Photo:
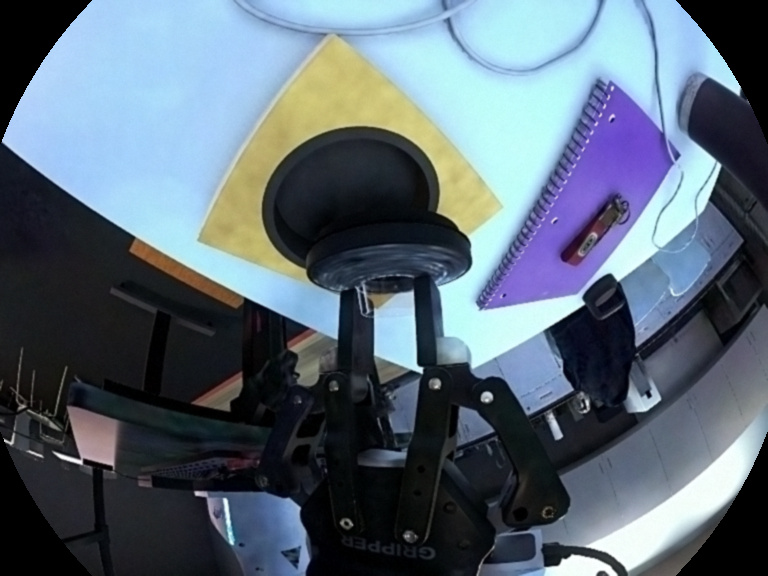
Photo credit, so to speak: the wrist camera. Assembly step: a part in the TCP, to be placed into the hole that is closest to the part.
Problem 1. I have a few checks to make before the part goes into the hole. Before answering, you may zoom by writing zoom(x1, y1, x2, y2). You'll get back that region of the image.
zoom(250, 20, 620, 390)
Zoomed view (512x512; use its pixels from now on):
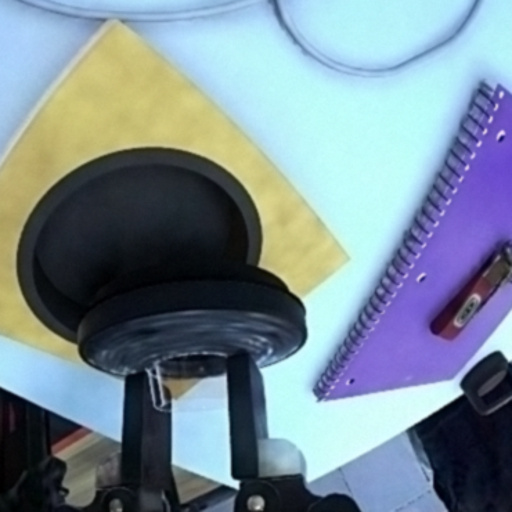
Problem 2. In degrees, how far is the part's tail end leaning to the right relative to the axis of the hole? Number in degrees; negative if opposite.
-14
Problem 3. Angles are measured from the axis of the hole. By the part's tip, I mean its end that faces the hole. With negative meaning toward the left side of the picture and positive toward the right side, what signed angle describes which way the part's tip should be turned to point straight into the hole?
-14°
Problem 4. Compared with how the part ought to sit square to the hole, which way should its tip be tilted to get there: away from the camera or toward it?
Away from the camera
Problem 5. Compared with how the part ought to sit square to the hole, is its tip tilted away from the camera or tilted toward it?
Toward it
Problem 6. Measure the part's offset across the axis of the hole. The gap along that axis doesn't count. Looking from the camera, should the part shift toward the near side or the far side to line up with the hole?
Near side
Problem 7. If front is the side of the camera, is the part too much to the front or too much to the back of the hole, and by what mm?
Too much to the back, 12.4 mm.
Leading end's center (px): (190, 310)
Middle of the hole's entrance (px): (144, 267)
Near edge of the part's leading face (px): (166, 262)
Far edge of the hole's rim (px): (170, 336)
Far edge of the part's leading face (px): (206, 341)
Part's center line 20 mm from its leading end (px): (194, 365)
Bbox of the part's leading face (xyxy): [90, 259, 290, 342]
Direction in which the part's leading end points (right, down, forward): [-0.06, -0.97, 0.25]
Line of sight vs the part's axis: 67°
